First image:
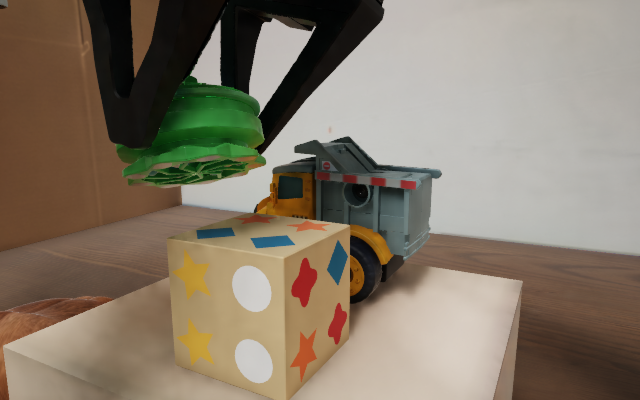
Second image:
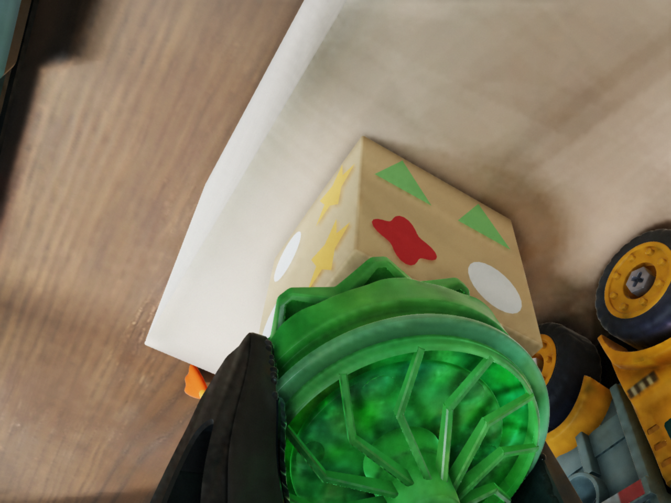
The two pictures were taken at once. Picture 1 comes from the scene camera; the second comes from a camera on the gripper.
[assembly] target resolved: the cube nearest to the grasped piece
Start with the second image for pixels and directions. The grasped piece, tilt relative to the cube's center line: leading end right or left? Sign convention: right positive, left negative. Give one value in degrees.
-17
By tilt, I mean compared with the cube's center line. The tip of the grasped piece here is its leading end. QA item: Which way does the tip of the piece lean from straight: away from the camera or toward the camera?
The tip leans 10° away from the camera.
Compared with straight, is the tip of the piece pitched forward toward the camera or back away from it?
The tip is pitched back away from the camera.
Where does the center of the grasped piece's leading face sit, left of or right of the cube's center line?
Left
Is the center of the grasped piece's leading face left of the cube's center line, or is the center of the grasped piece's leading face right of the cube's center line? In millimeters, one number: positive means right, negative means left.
-5.0
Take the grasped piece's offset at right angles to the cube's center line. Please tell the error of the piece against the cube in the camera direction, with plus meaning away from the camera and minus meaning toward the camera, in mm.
-22.3 mm
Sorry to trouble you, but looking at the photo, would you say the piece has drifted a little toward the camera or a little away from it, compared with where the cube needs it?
toward
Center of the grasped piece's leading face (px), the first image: (197, 173)
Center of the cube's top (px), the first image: (263, 229)
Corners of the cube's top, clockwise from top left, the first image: (164, 236), (249, 210), (351, 222), (283, 256)
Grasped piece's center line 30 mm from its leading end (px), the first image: (184, 92)
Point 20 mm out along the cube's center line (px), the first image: (262, 176)
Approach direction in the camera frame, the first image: [0.00, 0.98, 0.19]
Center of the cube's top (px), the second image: (389, 369)
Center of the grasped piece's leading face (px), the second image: (364, 374)
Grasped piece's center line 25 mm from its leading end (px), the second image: (408, 473)
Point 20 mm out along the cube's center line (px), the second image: (389, 441)
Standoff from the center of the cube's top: 21.8 mm
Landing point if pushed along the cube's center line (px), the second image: (367, 295)
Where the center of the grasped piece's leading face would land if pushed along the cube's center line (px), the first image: (200, 233)
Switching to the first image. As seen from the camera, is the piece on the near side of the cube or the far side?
near
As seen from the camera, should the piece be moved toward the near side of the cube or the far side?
far
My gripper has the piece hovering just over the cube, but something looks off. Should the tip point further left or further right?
Further left.
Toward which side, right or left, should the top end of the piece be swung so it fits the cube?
right
